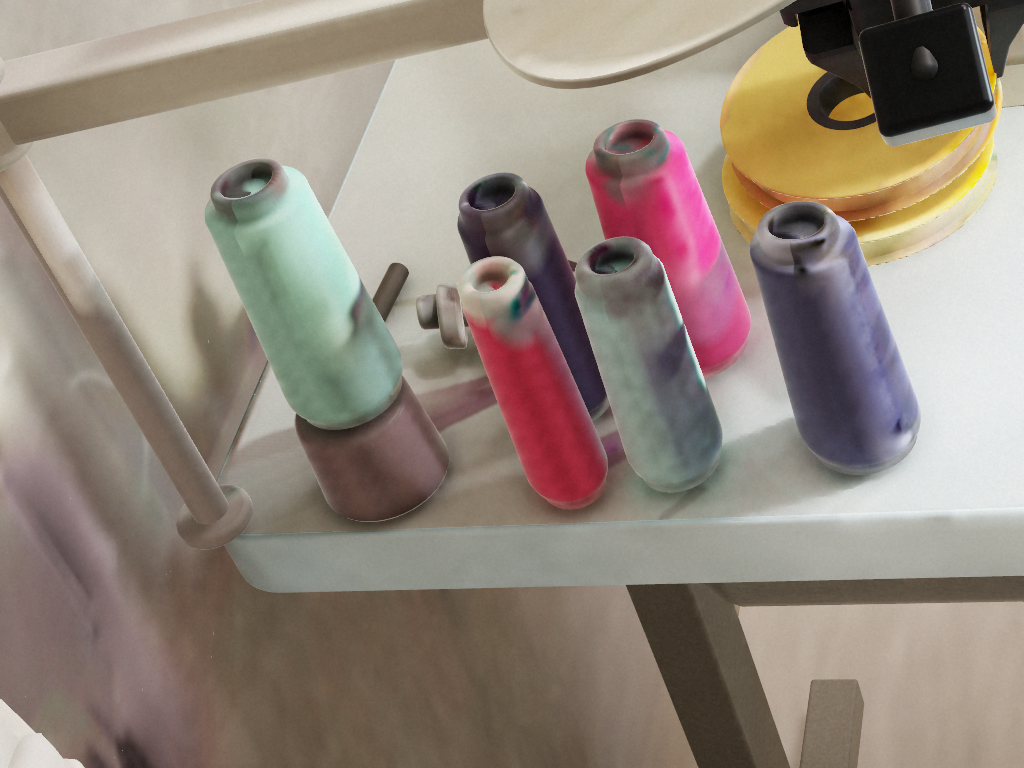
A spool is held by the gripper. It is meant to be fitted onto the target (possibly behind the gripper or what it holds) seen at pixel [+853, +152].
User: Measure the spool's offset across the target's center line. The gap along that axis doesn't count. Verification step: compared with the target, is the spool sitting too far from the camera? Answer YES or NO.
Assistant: YES

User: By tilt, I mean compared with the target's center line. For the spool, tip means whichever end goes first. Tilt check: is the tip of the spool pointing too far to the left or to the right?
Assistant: right

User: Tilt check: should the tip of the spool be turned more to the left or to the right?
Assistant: left

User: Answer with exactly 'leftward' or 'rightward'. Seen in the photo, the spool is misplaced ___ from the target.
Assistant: rightward

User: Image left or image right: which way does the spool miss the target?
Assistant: Image right

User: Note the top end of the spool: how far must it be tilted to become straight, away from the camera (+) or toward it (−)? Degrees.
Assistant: 7°

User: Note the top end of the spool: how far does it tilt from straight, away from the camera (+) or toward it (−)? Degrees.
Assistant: -7°

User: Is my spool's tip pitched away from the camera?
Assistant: Yes.
